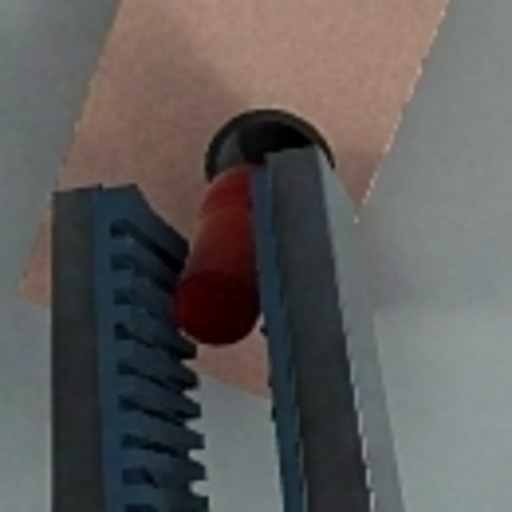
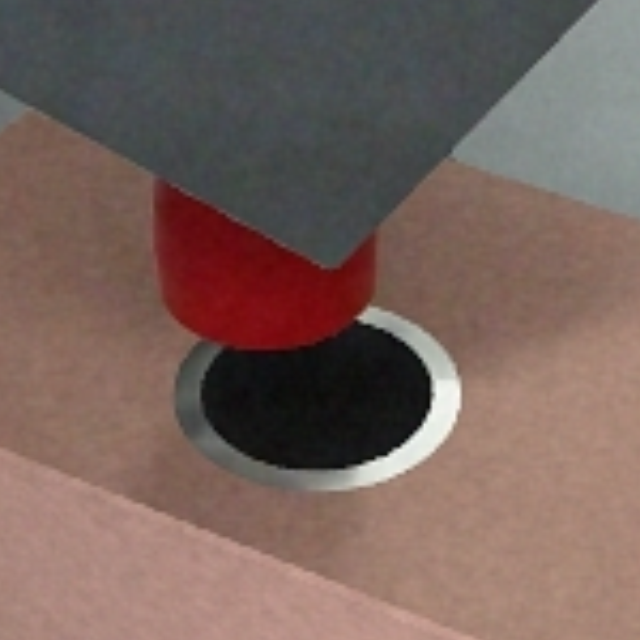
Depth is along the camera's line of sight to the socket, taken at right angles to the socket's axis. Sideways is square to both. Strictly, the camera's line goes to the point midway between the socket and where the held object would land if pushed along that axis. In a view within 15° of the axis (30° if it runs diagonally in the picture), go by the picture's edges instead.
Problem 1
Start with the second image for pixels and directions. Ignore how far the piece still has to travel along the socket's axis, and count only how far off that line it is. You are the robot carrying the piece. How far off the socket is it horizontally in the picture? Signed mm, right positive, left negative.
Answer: -3 mm
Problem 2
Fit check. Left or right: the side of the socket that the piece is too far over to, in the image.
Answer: Left
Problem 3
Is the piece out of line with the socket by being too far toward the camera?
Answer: No
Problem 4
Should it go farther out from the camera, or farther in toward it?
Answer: Farther in toward the camera, 2 mm.
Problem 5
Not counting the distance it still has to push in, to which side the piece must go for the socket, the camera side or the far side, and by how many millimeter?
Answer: To the camera side, 2 mm.
